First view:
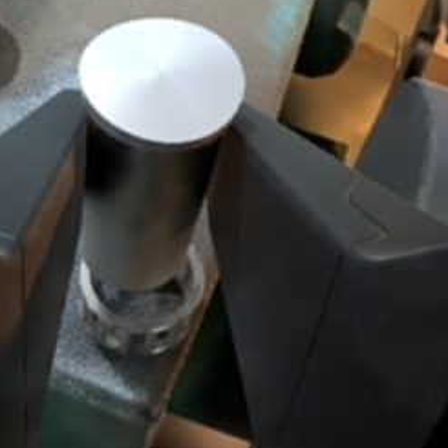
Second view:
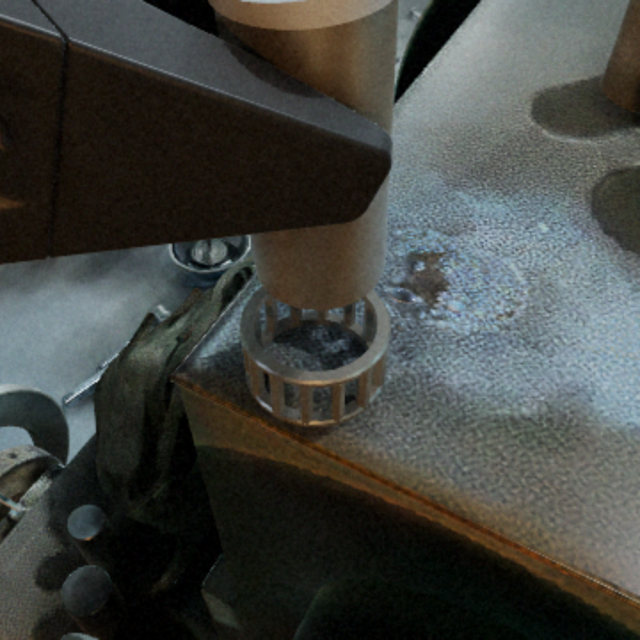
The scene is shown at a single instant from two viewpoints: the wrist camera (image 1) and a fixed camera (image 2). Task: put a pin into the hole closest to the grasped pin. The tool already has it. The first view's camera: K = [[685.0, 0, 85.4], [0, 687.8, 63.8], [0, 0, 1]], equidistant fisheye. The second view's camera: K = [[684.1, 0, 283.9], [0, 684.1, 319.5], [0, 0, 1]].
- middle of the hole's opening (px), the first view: [142, 273]
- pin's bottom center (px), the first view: [133, 243]
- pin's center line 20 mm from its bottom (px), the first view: [143, 183]
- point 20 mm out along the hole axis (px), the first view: [151, 218]
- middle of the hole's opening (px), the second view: [315, 321]
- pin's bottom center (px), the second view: [320, 263]
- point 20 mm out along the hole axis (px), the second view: [315, 229]
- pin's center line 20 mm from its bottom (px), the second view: [314, 157]
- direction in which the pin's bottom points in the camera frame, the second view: [0.08, 0.63, 0.77]
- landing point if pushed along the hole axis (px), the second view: [319, 310]
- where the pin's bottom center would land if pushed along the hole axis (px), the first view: [129, 271]
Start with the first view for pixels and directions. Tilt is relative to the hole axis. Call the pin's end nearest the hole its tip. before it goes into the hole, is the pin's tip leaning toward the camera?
no
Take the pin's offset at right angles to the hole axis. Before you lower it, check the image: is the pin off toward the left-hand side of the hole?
Yes
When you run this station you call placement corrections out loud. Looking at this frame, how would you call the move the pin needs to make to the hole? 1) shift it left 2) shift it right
2
